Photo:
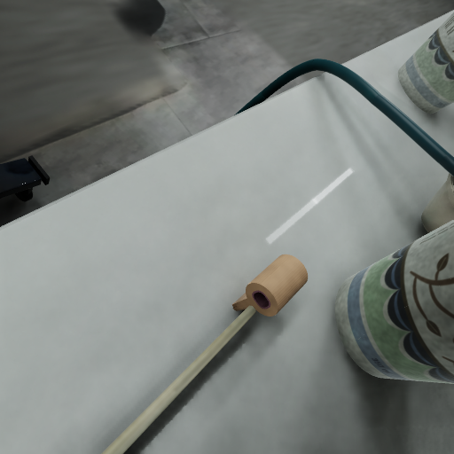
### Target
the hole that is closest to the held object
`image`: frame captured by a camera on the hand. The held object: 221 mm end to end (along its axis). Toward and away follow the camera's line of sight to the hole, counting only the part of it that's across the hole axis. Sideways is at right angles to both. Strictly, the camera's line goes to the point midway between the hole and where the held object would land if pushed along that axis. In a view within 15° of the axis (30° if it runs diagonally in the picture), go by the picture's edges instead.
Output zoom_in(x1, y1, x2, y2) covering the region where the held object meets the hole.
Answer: zoom_in(190, 260, 290, 360)
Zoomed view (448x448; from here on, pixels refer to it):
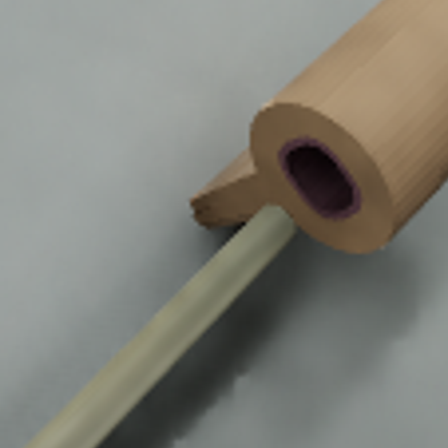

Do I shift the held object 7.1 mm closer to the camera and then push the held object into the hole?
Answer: No. Swing the held object's tail end 4° closer to the camera, pivoting on its leading end. Then make that move, and guide it straight in.

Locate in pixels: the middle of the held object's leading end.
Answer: (283, 216)

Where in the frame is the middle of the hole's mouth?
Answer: (319, 178)

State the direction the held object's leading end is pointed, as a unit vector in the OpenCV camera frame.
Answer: [0.65, -0.51, 0.57]

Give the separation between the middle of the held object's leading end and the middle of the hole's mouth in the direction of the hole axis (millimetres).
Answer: 1.3 mm

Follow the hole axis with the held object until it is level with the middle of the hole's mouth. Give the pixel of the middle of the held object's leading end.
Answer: (291, 209)

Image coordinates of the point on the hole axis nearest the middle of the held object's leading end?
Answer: (311, 186)
